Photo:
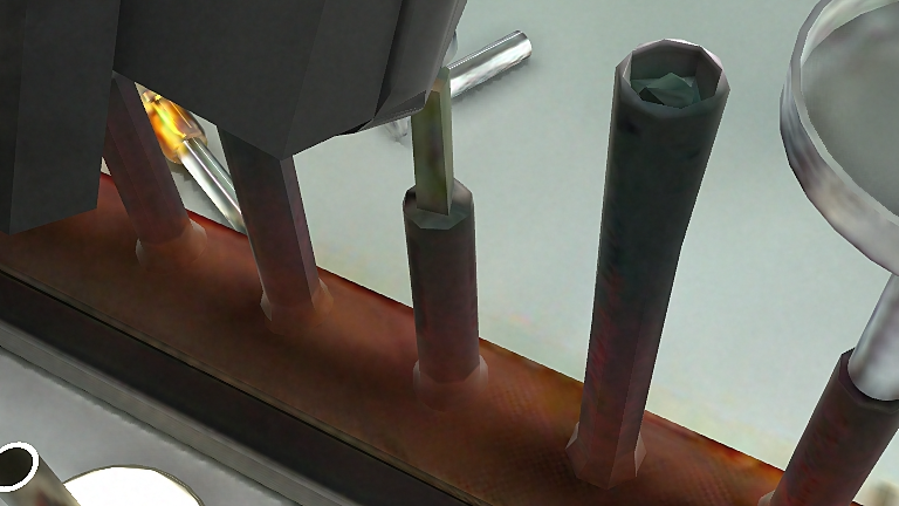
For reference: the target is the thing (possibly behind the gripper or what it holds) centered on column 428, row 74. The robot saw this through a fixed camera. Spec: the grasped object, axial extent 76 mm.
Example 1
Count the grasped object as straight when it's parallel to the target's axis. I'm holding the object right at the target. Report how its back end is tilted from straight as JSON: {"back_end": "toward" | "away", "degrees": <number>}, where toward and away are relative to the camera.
{"back_end": "toward", "degrees": 6}

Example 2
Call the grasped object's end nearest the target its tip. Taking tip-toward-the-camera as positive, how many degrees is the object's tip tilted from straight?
-6 degrees
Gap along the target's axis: 7.4 mm
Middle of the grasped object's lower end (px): [425, 47]
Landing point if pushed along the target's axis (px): [427, 76]

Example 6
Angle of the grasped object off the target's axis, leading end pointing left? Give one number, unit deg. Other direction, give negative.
-4
